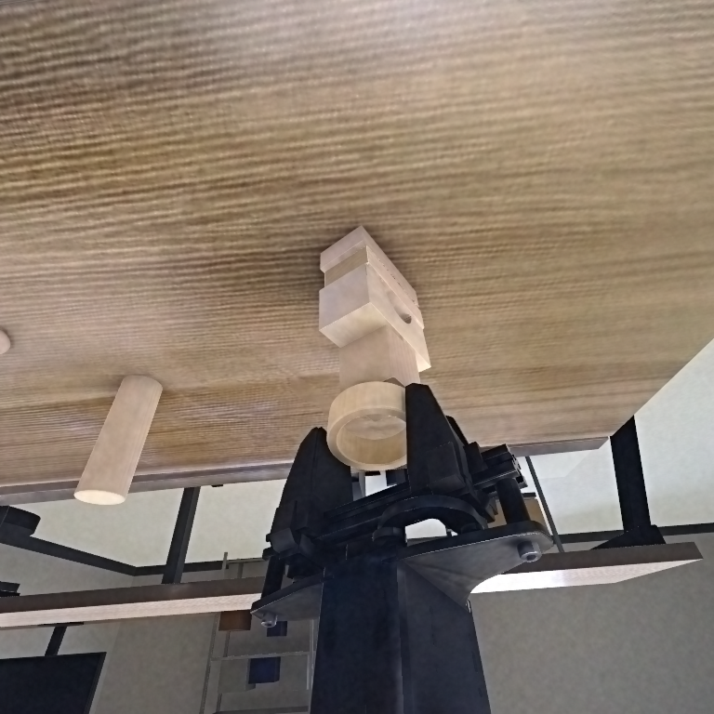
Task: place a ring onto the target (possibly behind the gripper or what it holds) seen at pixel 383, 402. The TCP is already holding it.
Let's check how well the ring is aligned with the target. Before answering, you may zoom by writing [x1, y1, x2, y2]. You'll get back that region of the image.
[280, 310, 440, 470]
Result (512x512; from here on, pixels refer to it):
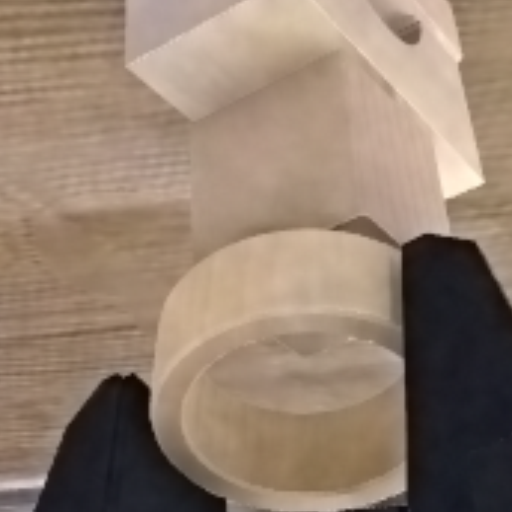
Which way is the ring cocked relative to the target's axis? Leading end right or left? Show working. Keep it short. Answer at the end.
Leading end at (305,338)
10 mm back along its center line: (307,393)
If it were straight, that would be at (311,403)
The difference has a component of 3.2 px left
At about 7.46 px/mm, that's 3.2 / 7.46 = 0.4 mm
Its rear end leans asin(0.4 / 10) = 2° that way, so its leading end points right
Answer: Right
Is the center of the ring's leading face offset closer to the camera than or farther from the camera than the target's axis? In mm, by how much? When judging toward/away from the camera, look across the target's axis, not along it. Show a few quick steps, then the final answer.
Leading end at (305,338), target at (331,294)
Gap along the axis ≈ 7.1 mm
Pushed straight on, it lands at (301,295)
Its miss has a component of 2.7 px closer to the camera
Scale that way ≈ 3.58 px/mm
Offset = 2.7 / 3.58 = 0.8 mm
Answer: 0.8 mm closer
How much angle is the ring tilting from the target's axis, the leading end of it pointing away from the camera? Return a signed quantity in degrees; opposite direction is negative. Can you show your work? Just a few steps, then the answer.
If it were straight, the ring would be seen about 61° from end-on
It's seen about 47° from end-on
Its rear end leans 61 - 47 = 14° closer to the camera, so its leading end points farther from the camera
Answer: 14
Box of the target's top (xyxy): [189, 212, 467, 362]
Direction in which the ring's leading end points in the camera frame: [0.02, -0.61, 0.79]
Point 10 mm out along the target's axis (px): (338,356)
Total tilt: 14°
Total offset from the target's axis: 4.4 mm
